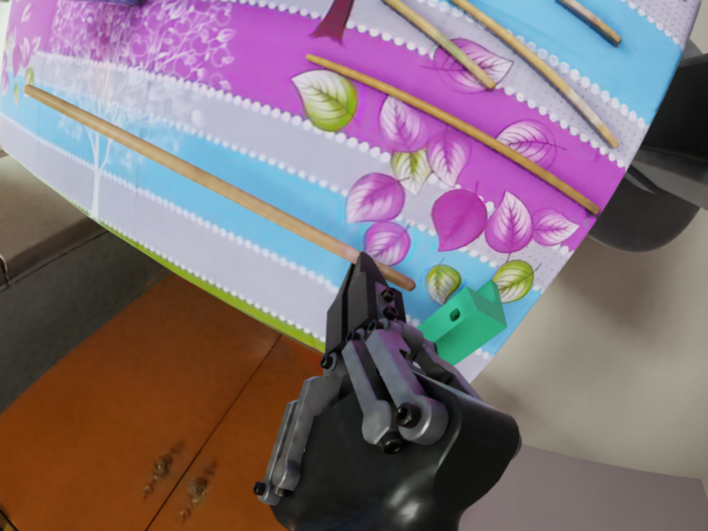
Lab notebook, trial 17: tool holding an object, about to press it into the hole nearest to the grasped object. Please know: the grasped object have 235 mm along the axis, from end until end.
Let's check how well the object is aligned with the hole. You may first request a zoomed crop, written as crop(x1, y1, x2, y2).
crop(380, 250, 480, 350)
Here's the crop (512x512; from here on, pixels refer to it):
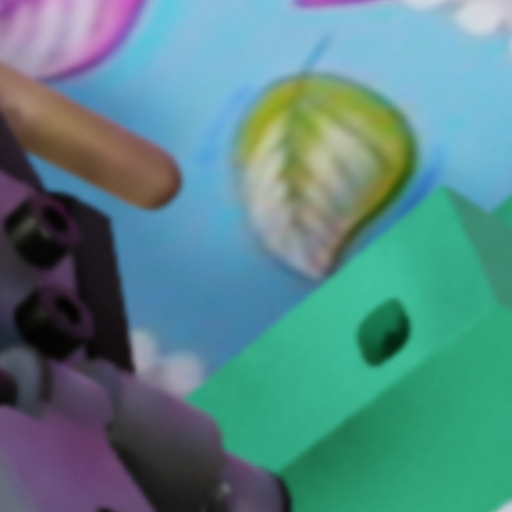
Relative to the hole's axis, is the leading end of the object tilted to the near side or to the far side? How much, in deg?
near side, 1 degree
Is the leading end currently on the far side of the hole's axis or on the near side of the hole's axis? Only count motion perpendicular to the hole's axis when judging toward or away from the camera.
far side
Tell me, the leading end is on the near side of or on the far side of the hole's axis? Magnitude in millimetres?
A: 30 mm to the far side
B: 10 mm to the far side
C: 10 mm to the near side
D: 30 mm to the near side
B
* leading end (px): (171, 189)
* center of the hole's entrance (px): (383, 332)
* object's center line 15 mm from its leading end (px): (71, 136)
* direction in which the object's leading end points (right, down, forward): [0.80, 0.41, 0.44]
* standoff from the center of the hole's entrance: 31 mm
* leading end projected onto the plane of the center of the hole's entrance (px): (345, 283)
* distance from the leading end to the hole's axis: 10 mm
